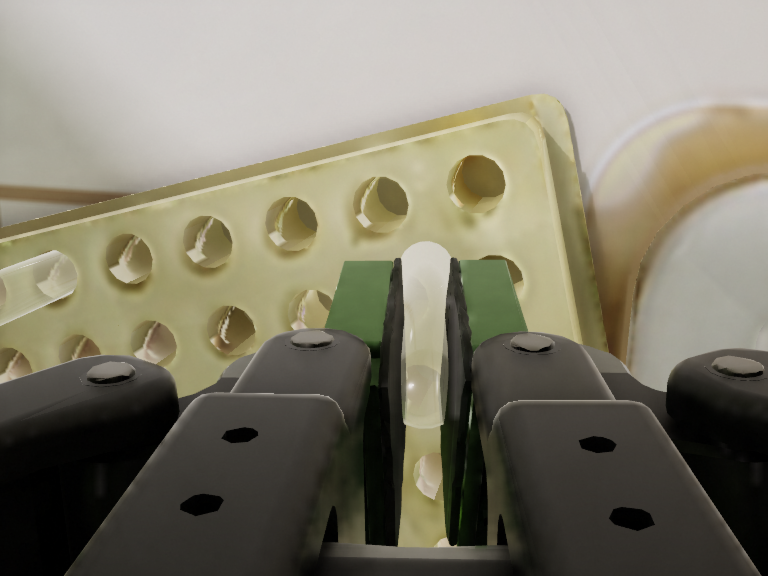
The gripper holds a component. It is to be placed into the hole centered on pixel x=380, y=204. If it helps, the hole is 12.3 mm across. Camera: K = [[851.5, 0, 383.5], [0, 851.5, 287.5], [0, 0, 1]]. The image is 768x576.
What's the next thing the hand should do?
Swing the component's rear end 11° left, pivoting on its leading end. Shift the component 10.8 mm left and 12.2 mm up in the image. Then guide it straight in.
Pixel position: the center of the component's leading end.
[426, 266]
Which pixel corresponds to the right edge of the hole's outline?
[408, 205]
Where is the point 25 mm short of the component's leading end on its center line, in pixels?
[425, 300]
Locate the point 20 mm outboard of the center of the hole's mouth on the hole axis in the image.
[355, 222]
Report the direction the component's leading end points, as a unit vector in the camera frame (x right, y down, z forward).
[0.05, -0.27, 0.96]
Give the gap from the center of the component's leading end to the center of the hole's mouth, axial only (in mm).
3.6 mm
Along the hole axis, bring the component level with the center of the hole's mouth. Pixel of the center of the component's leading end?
[429, 262]
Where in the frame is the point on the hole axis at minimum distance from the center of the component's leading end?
[376, 207]
